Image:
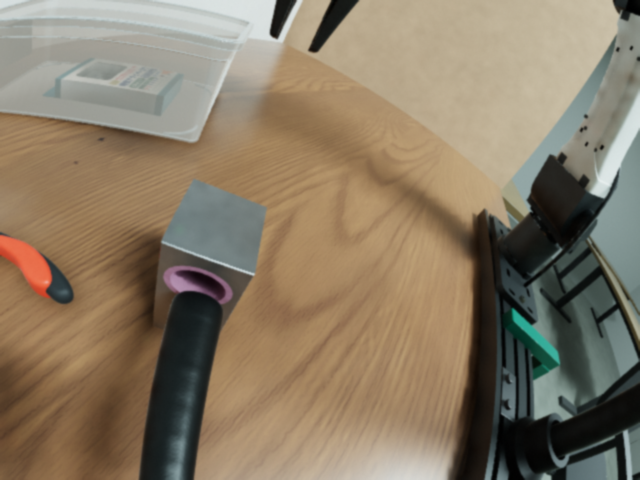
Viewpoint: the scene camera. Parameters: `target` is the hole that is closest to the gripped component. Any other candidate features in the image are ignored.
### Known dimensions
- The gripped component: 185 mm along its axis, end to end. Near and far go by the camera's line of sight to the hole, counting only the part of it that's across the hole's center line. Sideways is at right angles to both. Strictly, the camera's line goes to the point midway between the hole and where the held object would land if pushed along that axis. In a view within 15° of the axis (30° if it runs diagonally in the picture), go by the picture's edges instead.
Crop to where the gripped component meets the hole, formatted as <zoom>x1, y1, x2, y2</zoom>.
<zoom>50, 210, 320, 480</zoom>
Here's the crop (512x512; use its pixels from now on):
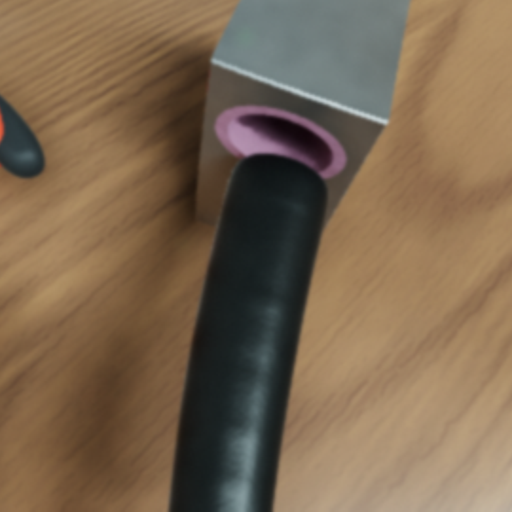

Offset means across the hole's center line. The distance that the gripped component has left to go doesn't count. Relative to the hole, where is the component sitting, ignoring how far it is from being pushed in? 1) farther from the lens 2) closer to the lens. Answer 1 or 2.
1

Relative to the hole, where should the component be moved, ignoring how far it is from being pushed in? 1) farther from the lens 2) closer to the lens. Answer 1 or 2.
2

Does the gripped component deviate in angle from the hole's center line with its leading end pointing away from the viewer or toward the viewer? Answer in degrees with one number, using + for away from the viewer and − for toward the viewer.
1

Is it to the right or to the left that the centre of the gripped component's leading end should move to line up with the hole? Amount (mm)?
2 mm left

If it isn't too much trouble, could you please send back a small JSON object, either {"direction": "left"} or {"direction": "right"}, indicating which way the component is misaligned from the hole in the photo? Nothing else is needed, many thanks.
{"direction": "right"}

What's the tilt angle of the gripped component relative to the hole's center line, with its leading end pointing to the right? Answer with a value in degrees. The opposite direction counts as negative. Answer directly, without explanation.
0
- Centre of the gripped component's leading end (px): (284, 170)
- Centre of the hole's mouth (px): (279, 146)
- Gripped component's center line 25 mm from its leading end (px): (255, 290)
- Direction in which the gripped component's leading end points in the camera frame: [-0.02, -0.69, 0.72]
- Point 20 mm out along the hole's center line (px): (254, 239)
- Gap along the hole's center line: 3 mm
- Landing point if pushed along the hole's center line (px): (288, 157)
